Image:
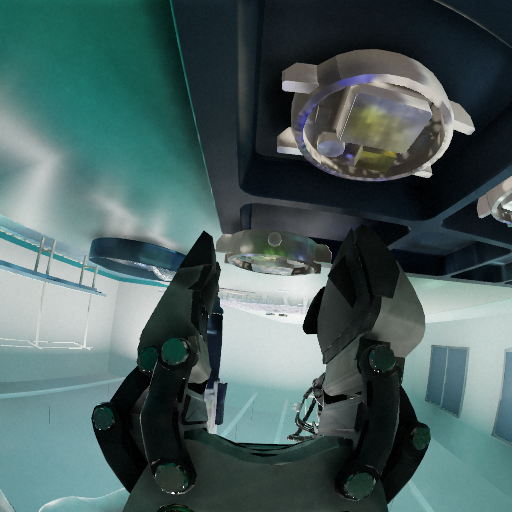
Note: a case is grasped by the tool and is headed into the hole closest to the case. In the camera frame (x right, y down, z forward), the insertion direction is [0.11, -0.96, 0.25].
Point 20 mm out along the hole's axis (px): (311, 289)

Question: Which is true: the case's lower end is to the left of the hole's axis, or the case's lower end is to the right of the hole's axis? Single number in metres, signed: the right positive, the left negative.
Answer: -0.0162
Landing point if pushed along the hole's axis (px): (275, 234)
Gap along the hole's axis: 0.0035 m
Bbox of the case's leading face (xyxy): [230, 226, 319, 254]
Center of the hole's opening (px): (313, 242)
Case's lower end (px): (274, 242)

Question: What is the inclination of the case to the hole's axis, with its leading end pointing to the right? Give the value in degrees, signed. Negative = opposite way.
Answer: 1.1

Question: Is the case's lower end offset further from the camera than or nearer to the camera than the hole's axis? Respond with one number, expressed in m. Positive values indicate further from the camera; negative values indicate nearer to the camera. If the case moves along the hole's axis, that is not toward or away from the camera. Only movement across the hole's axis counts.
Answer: -0.0071
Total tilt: 1.2°
